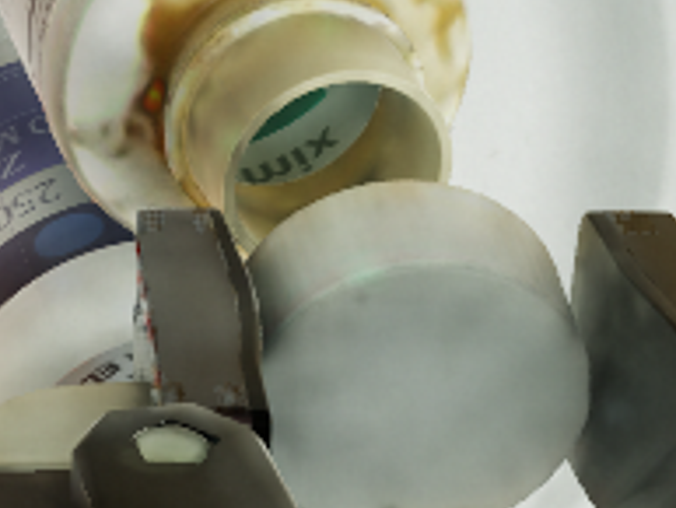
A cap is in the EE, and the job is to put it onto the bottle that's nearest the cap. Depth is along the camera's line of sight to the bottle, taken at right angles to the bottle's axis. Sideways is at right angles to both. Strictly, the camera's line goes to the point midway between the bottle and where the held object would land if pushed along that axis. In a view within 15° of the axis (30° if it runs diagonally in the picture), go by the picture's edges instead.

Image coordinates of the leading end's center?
(390, 320)

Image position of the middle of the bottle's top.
(339, 178)

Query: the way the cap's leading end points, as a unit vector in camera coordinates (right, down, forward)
[0.01, -0.49, 0.87]

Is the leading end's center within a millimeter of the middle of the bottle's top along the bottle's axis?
No

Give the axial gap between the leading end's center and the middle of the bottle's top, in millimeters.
20.8

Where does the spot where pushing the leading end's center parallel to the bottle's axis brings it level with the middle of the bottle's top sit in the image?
(308, 192)

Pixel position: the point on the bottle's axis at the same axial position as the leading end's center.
(425, 305)

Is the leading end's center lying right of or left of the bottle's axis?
Left

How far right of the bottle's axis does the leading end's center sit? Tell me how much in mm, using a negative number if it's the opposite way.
-3.0

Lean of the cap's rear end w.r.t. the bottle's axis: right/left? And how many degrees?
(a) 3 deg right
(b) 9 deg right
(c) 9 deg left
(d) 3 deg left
c

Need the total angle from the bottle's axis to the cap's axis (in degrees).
10
